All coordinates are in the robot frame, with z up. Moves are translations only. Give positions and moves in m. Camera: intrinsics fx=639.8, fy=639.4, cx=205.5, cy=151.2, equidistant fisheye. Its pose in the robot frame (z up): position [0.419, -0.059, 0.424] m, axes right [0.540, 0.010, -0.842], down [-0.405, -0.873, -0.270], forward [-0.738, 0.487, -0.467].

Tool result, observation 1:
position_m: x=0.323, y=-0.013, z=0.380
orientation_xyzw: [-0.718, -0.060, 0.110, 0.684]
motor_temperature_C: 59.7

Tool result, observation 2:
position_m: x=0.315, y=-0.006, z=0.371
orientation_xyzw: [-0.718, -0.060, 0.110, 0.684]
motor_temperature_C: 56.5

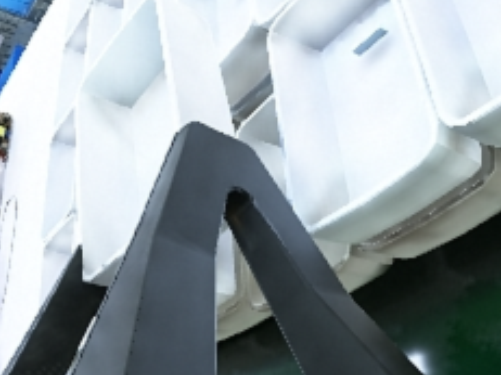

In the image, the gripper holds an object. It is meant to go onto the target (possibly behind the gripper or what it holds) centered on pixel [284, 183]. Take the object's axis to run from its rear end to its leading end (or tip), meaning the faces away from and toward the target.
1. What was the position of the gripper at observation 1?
x=0.323, y=-0.013, z=0.380
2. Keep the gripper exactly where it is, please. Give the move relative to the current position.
x=0.000, y=0.000, z=0.000
